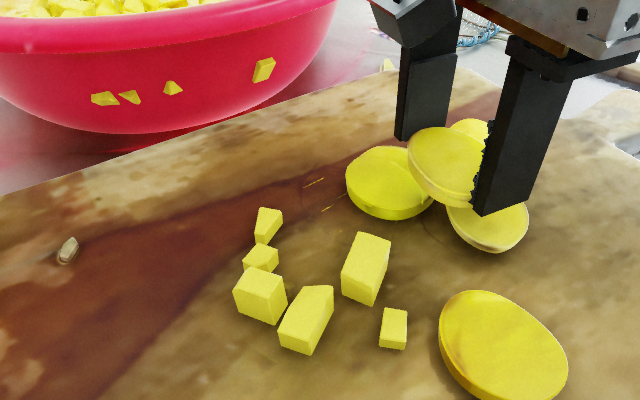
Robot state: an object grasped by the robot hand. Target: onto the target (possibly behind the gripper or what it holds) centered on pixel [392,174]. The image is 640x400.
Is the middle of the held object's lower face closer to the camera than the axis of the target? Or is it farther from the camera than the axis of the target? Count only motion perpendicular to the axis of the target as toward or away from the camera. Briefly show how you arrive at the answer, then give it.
Lower end at (449, 173), target at (392, 174)
Gap along the axis ≈ 20.0 mm
Pushed straight on, it lands at (443, 201)
Its miss has a component of 18.7 px closer to the camera
Scale that way ≈ 1.13 px/mm
Offset = 18.7 / 1.13 = 16.5 mm
So: closer
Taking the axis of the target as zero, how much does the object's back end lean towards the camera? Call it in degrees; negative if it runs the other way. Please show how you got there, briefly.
If it were straight, the object would be seen about 52° from end-on
It's seen about 53° from end-on
Its back end leans 53 - 52 = 1° farther from the camera, so its lower end points closer to the camera
So: -1
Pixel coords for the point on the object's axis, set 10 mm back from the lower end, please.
(452, 157)
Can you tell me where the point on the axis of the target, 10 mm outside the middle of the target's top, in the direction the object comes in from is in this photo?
(394, 161)
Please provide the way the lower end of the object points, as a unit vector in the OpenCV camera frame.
[0.01, 0.75, 0.66]
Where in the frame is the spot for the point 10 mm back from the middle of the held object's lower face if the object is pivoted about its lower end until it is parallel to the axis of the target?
(452, 157)
